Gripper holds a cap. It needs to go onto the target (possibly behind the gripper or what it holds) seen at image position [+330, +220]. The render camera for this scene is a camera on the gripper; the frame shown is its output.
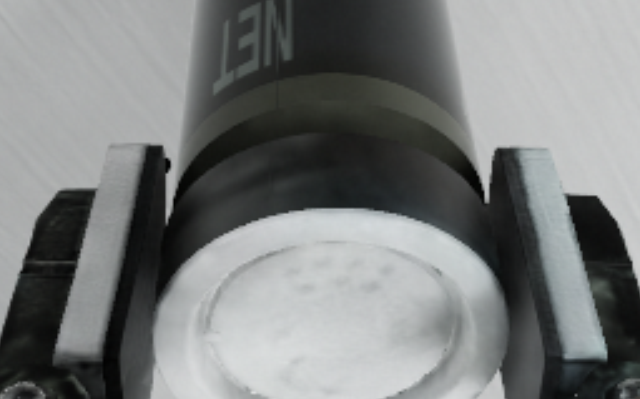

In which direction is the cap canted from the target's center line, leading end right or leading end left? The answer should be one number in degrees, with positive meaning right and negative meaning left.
0

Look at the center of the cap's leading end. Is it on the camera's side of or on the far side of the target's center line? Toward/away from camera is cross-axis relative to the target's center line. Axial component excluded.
Camera's side

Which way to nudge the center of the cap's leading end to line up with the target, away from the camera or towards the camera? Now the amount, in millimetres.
2.8 mm away
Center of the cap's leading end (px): [329, 258]
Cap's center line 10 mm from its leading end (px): [330, 324]
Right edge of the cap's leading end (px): [494, 252]
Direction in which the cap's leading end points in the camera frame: [-0.06, -0.54, 0.84]
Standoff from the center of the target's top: 8.9 mm
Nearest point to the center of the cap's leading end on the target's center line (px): [331, 274]
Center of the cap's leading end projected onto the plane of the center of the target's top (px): [328, 205]
